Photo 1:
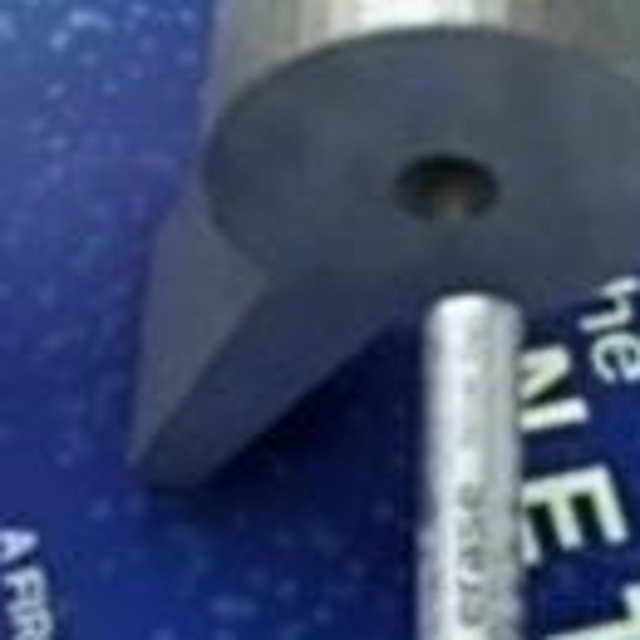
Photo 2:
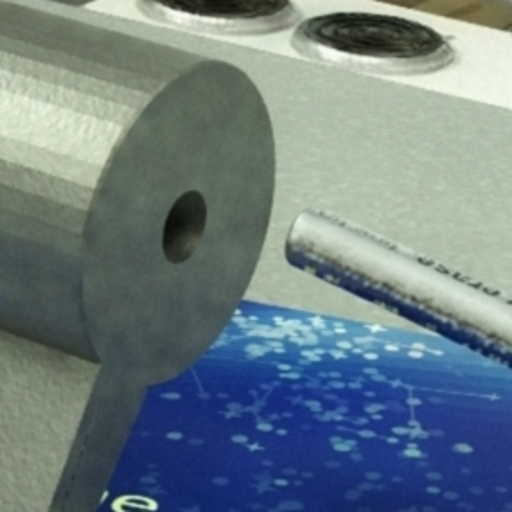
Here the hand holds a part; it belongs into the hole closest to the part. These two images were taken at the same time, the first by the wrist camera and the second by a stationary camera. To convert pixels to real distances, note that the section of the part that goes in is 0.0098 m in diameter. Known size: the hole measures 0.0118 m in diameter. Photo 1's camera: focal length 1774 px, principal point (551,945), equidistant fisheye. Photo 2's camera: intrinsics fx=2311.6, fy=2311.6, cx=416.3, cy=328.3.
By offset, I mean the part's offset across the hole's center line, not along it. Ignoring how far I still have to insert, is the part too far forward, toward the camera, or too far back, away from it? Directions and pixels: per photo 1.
It's too far forward.

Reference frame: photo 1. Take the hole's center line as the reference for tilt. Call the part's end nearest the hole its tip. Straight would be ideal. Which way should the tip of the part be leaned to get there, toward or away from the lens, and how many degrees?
Away from the lens, 8°

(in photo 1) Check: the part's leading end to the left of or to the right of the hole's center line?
right

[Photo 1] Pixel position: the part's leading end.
(473,315)

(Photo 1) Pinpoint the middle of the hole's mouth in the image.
(445,189)

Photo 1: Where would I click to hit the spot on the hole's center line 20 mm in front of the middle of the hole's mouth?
(440,343)

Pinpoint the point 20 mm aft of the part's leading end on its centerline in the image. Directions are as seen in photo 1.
(472,501)

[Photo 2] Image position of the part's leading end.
(300,233)

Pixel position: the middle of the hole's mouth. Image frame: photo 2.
(184,227)

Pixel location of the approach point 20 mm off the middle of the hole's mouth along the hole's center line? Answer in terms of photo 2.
(293,261)

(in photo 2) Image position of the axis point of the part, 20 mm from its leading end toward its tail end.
(411,285)

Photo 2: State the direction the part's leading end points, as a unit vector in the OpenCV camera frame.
[-0.85, -0.40, 0.35]

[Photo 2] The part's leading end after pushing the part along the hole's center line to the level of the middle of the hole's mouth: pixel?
(197,201)

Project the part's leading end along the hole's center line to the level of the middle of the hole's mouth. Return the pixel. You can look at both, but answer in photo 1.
(475,170)
